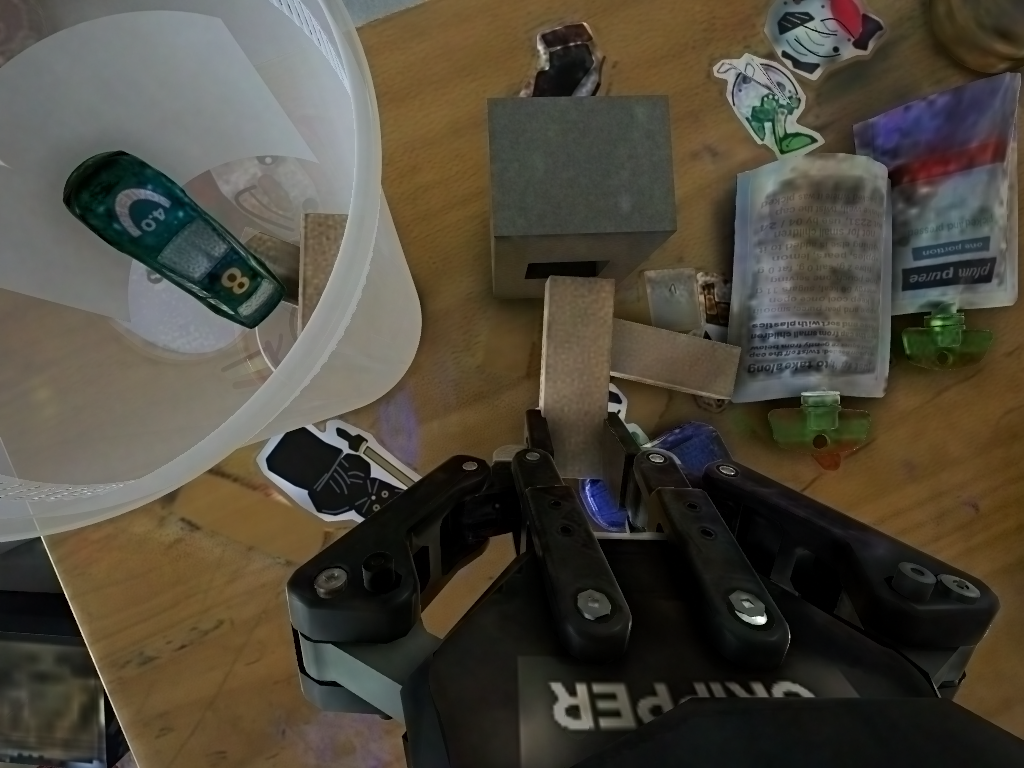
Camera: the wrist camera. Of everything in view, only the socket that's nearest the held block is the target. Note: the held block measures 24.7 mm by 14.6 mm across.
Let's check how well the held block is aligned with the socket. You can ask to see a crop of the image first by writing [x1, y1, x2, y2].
[450, 230, 800, 580]
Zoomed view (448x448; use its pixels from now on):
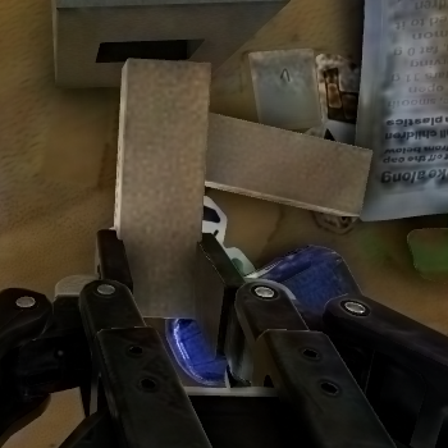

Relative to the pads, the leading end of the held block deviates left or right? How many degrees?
right, 1 deg

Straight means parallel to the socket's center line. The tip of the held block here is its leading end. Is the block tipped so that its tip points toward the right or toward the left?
Its tip points toward the right.

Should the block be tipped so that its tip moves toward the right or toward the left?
Its tip should move toward the left.

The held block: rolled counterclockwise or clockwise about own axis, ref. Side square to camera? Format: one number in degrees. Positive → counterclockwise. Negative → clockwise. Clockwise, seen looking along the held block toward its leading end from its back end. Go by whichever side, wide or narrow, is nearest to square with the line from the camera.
-10

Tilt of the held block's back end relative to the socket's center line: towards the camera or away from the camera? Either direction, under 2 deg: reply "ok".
away

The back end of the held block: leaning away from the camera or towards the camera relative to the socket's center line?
away

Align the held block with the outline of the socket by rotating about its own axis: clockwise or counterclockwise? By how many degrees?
clockwise, 1 deg
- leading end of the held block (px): (165, 65)
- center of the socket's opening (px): (147, 51)
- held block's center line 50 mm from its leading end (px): (156, 229)
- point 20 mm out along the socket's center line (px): (150, 116)
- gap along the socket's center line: 4.7 mm
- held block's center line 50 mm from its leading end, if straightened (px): (174, 230)
